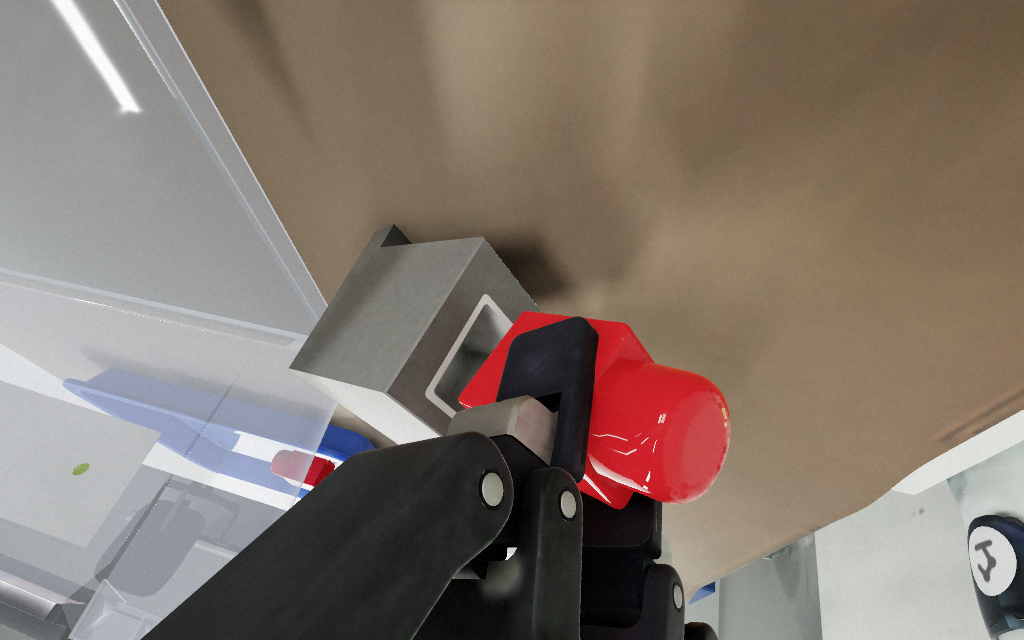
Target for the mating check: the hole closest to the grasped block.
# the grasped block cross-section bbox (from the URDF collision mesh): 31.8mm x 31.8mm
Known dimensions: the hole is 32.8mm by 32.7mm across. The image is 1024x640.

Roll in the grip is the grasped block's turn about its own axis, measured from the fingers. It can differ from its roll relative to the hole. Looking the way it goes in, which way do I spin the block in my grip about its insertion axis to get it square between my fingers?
Counterclockwise
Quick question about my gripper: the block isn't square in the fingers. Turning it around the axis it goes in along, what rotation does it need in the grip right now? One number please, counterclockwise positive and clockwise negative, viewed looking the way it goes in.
2°
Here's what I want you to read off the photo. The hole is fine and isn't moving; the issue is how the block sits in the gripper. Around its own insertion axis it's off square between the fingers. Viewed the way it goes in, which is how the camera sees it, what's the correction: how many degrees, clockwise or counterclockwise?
2 degrees counterclockwise
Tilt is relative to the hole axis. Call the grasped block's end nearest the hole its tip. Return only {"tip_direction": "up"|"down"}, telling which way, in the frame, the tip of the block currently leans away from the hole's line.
{"tip_direction": "up"}
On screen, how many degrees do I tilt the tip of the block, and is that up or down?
5°, down
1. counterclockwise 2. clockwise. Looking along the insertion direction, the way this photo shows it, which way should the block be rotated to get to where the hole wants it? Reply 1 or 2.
1
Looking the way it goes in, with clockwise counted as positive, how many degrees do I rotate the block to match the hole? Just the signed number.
-3
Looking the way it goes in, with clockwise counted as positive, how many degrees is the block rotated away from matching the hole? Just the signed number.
+3
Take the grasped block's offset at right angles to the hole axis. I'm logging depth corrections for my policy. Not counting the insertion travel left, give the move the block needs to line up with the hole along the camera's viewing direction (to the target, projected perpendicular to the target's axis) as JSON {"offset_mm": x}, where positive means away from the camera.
{"offset_mm": 4}
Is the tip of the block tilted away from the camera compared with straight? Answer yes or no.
yes
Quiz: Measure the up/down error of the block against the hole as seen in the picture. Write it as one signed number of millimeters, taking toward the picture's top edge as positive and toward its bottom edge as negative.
-2 mm
